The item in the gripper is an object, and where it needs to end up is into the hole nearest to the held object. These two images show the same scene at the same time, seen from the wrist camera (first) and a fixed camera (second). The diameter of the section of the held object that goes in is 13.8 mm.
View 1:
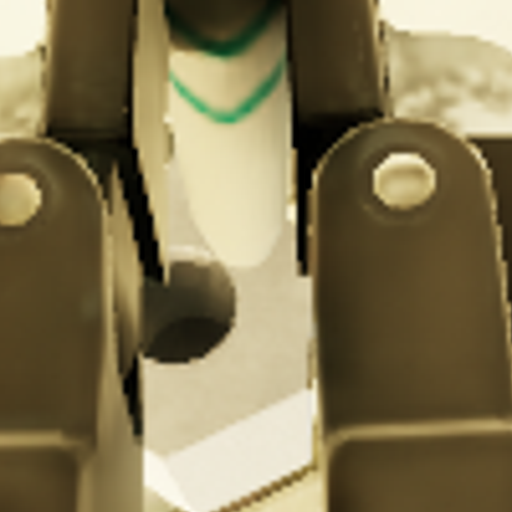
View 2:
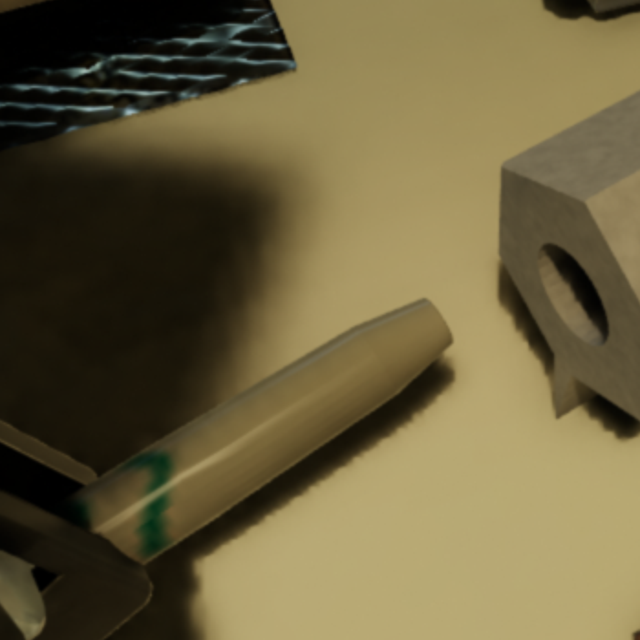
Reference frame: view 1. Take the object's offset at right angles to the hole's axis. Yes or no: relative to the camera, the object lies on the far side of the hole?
Yes
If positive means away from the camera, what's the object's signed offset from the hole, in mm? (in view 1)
+1.4 mm
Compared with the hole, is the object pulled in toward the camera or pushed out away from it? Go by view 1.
Pushed out
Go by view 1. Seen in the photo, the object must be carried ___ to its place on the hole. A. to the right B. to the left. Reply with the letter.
B
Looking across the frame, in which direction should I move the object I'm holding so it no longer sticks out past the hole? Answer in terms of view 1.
To the left.
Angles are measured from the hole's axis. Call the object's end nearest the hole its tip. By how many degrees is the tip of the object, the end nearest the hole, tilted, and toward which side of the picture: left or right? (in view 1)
1.8° to the left
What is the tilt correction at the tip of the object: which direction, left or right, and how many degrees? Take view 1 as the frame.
Right, 1.8°
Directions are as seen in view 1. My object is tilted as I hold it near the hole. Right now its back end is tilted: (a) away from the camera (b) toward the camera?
a
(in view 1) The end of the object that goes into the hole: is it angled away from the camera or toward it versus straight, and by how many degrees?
Toward the camera, 5.7°
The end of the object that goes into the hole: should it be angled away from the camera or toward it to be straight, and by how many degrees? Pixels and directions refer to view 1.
Away from the camera, 5.7°
